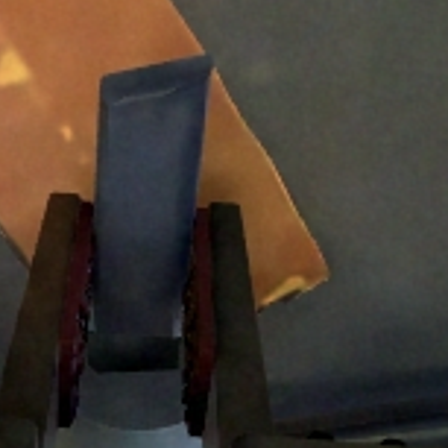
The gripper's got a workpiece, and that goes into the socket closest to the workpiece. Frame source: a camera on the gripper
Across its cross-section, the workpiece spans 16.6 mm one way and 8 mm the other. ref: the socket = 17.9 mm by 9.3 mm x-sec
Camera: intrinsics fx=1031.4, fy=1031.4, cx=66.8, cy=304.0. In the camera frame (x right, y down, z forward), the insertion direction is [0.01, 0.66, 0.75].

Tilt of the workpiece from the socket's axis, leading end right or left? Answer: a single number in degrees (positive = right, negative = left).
-0.9

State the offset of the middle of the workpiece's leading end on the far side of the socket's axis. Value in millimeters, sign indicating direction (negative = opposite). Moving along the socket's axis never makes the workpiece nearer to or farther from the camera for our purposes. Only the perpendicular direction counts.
+3.1

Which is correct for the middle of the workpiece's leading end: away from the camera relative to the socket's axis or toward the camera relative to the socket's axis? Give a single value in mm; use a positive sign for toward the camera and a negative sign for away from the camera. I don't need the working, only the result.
-3.1

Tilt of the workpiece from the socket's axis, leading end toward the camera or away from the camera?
Toward

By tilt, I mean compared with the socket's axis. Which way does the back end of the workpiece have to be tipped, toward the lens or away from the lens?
Toward the lens

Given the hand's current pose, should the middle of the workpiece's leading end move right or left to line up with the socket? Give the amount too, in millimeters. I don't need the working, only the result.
Right, 0.5 mm

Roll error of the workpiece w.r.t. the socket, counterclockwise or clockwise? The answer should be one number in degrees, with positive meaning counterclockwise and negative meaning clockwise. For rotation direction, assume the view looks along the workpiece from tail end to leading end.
-8.3

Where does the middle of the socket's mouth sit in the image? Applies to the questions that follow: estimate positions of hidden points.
[135, 351]

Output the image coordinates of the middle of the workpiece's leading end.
[134, 327]

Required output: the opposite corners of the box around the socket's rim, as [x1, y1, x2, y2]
[85, 329, 188, 374]

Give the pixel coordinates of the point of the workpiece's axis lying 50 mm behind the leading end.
[155, 73]

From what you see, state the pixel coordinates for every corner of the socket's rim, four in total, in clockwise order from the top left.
[85, 334], [181, 329], [188, 369], [88, 374]

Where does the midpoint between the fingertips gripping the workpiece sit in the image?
[141, 243]

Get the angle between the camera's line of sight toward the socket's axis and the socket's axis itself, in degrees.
38.8°

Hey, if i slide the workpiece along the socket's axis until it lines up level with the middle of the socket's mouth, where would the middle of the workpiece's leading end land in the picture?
[133, 338]

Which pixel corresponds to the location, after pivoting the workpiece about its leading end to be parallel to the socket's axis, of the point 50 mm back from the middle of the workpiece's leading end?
[147, 105]

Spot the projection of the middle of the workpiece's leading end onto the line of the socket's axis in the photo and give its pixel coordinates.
[136, 340]
